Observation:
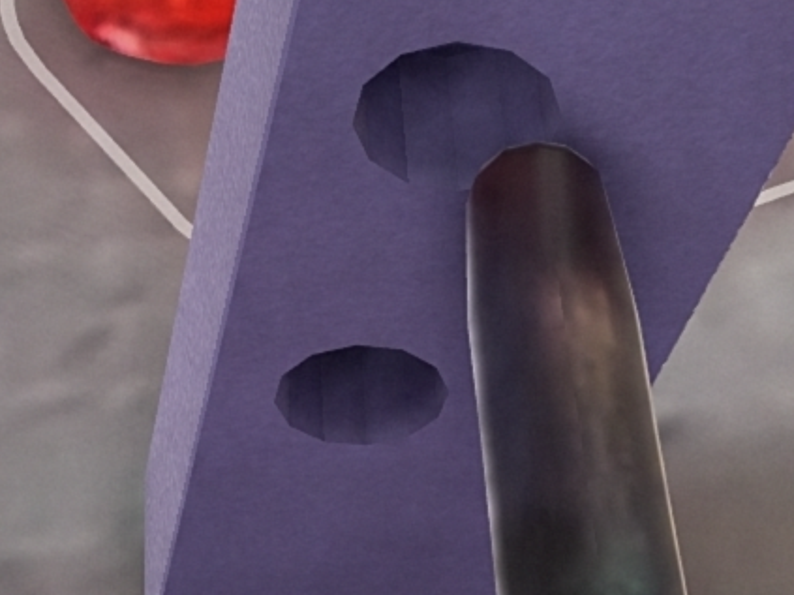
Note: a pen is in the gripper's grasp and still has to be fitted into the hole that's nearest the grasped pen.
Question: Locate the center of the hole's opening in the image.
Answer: (458, 119)

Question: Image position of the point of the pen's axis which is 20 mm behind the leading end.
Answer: (564, 403)

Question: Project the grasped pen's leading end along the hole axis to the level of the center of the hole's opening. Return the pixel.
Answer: (531, 158)

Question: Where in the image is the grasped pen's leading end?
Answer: (533, 171)

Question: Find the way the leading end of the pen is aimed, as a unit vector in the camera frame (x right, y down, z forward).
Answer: [-0.15, -0.86, 0.49]

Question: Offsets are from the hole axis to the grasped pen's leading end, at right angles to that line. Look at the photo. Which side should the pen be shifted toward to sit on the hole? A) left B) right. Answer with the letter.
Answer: A

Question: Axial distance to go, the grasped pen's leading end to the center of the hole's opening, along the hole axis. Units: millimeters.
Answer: 1.2 mm

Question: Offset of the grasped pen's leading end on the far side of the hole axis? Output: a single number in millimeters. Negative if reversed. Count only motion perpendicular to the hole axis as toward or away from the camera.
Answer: +4.5

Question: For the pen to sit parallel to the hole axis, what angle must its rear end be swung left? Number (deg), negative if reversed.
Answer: 0

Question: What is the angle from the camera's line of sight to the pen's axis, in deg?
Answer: 48
